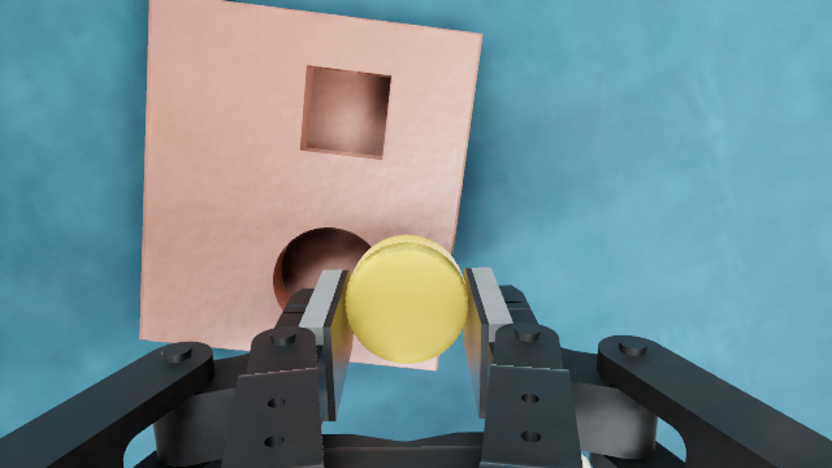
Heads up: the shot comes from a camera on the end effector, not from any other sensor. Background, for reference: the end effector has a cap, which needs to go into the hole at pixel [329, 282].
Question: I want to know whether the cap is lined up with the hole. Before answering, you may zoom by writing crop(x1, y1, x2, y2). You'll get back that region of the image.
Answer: crop(170, 88, 550, 468)
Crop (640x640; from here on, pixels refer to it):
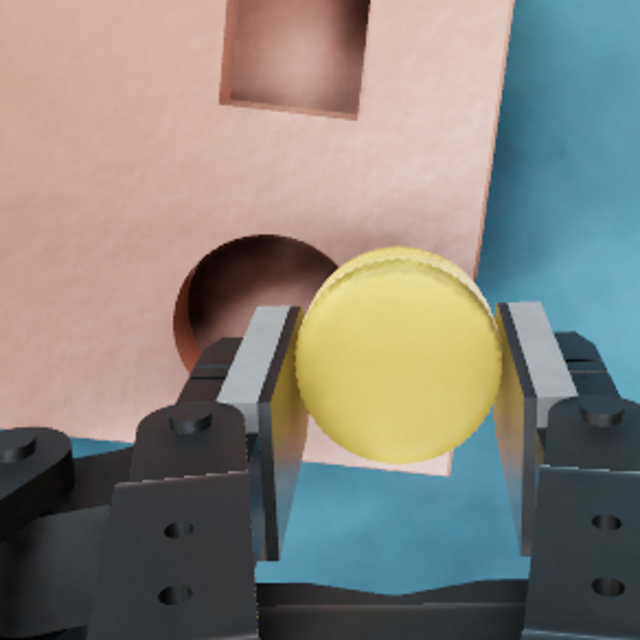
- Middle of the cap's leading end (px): (399, 340)
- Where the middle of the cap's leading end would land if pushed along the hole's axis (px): (399, 328)

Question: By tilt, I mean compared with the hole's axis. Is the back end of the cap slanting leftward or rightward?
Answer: It slants leftward.

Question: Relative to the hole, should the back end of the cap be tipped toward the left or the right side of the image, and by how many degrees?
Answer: Toward the right side, 1.9 degrees

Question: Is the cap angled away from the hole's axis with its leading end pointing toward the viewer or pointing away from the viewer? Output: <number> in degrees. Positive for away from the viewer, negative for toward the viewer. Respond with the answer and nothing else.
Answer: 7.3
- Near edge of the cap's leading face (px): (420, 248)
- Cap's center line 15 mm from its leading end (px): (399, 358)
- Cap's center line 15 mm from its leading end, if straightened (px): (399, 371)
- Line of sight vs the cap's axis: 9.6°
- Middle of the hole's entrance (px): (267, 327)
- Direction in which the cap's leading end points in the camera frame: [-0.01, -0.07, 1.00]
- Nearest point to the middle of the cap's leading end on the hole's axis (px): (262, 339)
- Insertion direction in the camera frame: [-0.02, -0.20, 0.98]
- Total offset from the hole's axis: 22 mm
